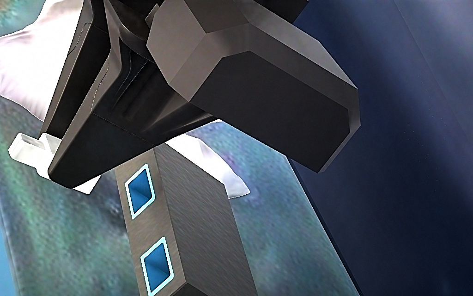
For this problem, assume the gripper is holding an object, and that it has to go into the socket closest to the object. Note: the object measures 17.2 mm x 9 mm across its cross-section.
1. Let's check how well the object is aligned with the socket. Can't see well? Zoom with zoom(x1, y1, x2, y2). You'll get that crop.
zoom(0, 60, 220, 280)
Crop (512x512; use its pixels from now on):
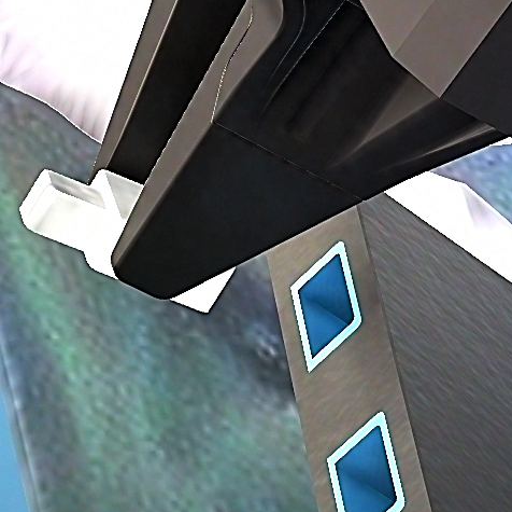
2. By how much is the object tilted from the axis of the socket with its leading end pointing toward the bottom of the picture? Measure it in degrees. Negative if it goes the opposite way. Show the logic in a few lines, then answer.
Leading end at [213, 263]
30 mm back along its center line: [46, 196]
If it were straight, that would be at [67, 166]
The difference has a component of 37.5 px toward the bottom of the picture
At about 6.61 px/mm, that's 37.5 / 6.61 = 5.7 mm
Its tail end leans asin(5.7 / 30) = 11° that way, so its leading end points toward the top of the picture
Answer: -11
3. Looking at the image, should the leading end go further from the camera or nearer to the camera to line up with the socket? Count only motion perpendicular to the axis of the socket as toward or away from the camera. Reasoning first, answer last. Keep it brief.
Leading end at [213, 263], socket at [325, 304]
Gap along the axis ≈ 22.2 mm
Pushed straight in, it lands at [315, 331]
Its miss has a component of 6.4 px nearer to the camera
Scale that way ≈ 3.11 px/mm
Offset = 6.4 / 3.11 = 2.1 mm
Answer: Further
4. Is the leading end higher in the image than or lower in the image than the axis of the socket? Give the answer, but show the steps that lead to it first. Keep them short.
Leading end at [213, 263], socket at [325, 304]
Gap along the axis ≈ 22.2 mm
Pushed straight in, it lands at [315, 331]
Its miss has a component of 27.7 px toward the bottom of the picture
Scale that way ≈ 6.24 px/mm
Offset = 27.7 / 6.24 = 4.4 mm
Answer: Lower
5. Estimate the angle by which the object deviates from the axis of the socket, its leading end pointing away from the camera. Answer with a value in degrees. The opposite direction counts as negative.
-2
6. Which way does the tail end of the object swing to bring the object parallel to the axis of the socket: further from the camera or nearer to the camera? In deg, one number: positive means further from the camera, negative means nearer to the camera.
-2
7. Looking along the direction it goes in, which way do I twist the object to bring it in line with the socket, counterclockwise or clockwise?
Twist it 7° clockwise.
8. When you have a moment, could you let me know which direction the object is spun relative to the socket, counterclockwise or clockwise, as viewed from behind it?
Counterclockwise
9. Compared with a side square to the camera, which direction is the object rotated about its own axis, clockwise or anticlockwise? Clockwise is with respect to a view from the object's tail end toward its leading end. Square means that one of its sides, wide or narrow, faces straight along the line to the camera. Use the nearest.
Clockwise
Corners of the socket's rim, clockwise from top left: [297, 290], [339, 251], [355, 319], [312, 359]
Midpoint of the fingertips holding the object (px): [129, 259]
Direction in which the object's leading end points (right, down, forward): [0.79, 0.35, 0.50]
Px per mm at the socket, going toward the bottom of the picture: 6.2
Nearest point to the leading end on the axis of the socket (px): [224, 236]
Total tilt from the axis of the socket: 11°
